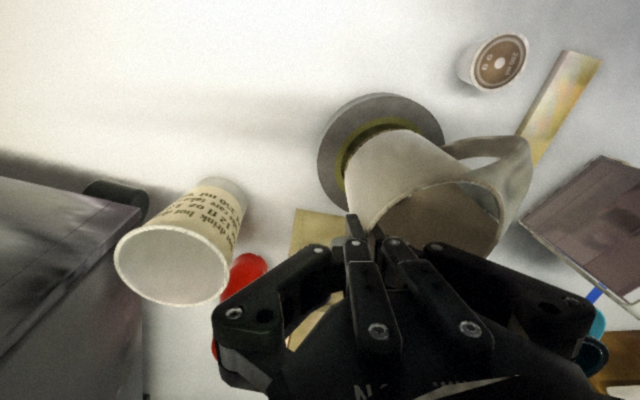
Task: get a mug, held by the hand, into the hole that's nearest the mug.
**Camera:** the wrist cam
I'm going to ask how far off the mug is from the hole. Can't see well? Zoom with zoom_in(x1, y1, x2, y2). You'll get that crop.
zoom_in(260, 40, 500, 280)
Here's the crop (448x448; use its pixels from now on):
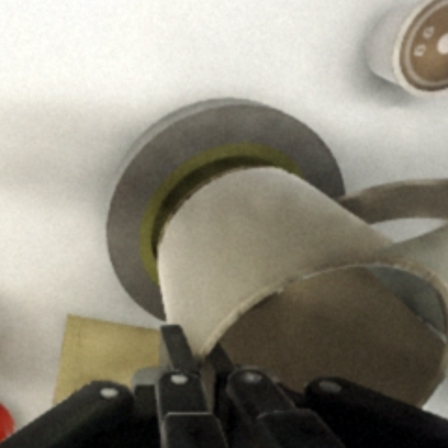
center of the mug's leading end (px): (237, 247)
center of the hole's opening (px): (225, 231)
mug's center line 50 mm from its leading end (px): (270, 298)
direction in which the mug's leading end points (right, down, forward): [-0.04, -0.51, 0.86]
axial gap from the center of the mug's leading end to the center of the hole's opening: 34.8 mm
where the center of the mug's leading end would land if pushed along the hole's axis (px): (221, 222)
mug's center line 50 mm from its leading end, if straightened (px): (269, 296)
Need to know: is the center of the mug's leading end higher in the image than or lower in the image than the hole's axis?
higher
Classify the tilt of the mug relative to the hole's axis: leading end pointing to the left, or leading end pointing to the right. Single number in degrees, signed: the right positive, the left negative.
-0.5
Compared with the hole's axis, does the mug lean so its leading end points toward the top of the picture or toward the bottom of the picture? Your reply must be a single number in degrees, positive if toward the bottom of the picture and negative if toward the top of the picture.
-1.4
